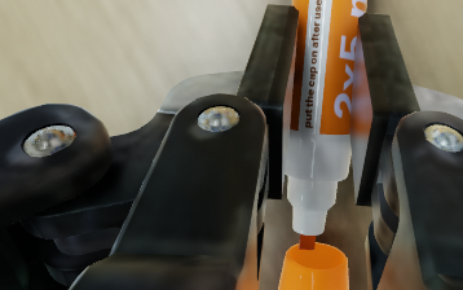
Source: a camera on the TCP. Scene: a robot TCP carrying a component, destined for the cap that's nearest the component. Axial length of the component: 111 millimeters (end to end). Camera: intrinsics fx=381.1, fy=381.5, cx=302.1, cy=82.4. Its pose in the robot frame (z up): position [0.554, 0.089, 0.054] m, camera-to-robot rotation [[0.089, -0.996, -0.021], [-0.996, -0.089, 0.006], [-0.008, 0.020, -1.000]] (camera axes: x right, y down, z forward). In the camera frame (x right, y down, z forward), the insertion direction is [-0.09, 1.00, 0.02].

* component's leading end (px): [305, 252]
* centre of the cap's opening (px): [316, 255]
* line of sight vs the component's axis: 65°
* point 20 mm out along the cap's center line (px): [324, 173]
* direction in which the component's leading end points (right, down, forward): [-0.09, 1.00, 0.02]
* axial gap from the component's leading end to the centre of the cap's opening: 1.3 mm
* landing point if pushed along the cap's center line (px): [305, 258]

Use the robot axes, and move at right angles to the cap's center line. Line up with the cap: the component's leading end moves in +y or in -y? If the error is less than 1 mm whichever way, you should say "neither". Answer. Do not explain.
-y

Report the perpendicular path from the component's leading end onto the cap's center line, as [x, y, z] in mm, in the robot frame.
[0.0, -2.7, -1.8]

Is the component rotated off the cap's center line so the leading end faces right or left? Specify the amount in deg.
0°

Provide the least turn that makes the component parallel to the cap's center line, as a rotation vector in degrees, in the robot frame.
[0, 0, 0]
